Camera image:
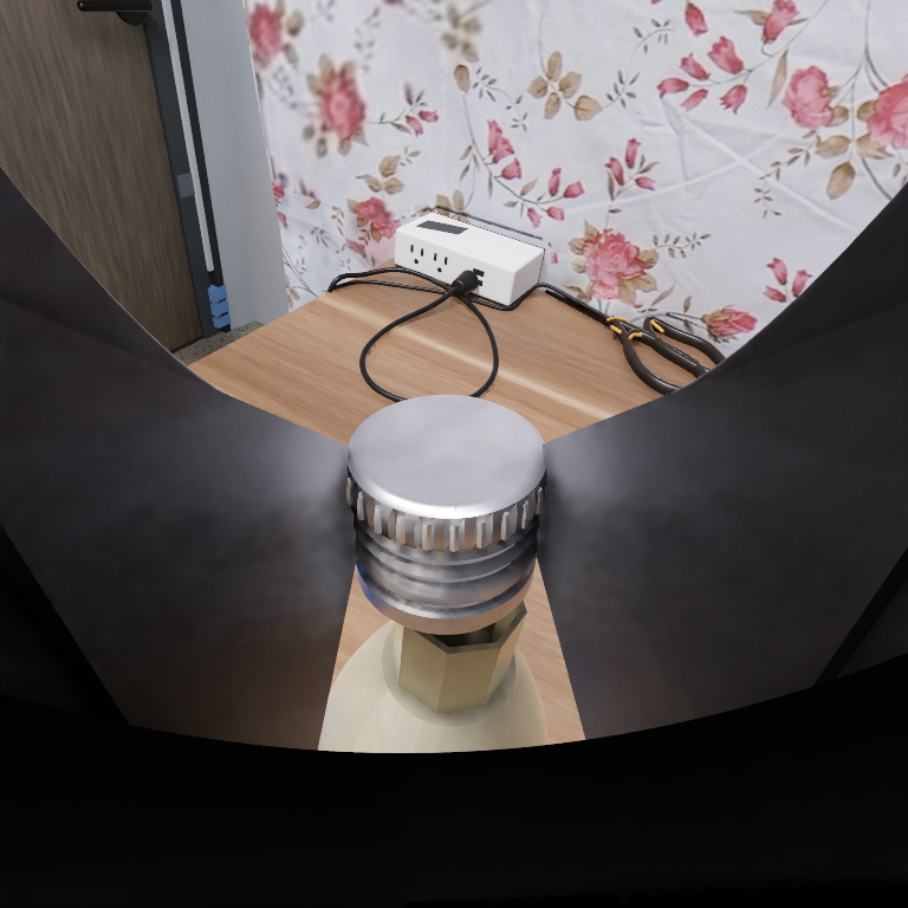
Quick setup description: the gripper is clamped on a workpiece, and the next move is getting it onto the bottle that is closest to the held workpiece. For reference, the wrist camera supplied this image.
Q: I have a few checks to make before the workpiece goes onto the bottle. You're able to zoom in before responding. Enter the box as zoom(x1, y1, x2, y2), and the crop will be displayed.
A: zoom(240, 370, 670, 800)
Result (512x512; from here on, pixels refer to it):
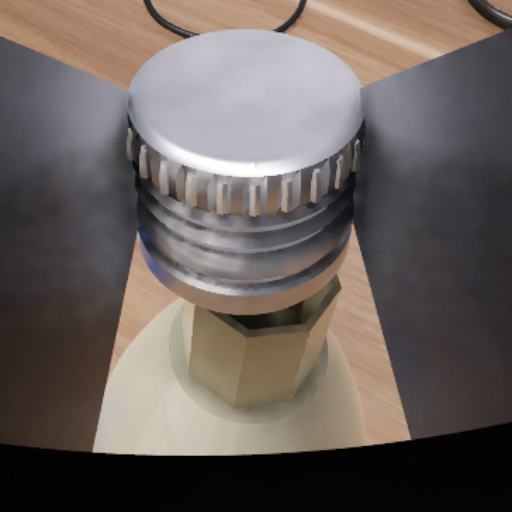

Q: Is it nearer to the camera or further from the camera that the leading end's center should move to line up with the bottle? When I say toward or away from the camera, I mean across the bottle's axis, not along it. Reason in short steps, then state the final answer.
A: Leading end at (244, 231), bottle at (264, 269)
Gap along the axis ≈ 15.3 mm
Pushed straight on, it lands at (235, 286)
Its miss has a component of 22.3 px nearer to the camera
Scale that way ≈ 4.79 px/mm
Offset = 22.3 / 4.79 = 4.7 mm
Answer: Further

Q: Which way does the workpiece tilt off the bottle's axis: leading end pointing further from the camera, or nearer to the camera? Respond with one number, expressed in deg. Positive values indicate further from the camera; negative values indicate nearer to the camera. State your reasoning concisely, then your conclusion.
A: If it were straight, the workpiece would be seen about 38° from end-on
It's seen about 41° from end-on
Its top leans 41 - 38 = 3° further from the camera, so its leading end points nearer to the camera
Answer: -3

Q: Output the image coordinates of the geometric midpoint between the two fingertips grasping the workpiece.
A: (237, 121)

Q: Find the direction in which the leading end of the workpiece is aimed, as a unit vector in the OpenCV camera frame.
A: [-0.02, 0.79, 0.62]

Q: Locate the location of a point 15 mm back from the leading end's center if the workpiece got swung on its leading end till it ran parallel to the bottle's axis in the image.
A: (254, 167)

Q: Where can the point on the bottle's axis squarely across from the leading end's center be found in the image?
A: (275, 214)
